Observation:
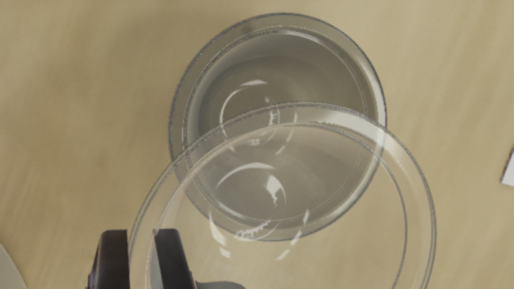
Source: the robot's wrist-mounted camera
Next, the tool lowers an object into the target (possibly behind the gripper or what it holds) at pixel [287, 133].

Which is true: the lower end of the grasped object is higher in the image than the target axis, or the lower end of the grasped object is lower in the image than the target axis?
Lower
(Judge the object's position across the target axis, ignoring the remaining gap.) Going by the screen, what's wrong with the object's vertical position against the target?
It's low
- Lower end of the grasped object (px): (250, 205)
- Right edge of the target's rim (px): (377, 128)
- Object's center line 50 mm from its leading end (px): (293, 261)
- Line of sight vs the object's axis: 25°
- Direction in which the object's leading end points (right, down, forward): [-0.28, -0.20, 0.94]
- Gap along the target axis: 1.3 mm
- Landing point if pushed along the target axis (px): (249, 204)
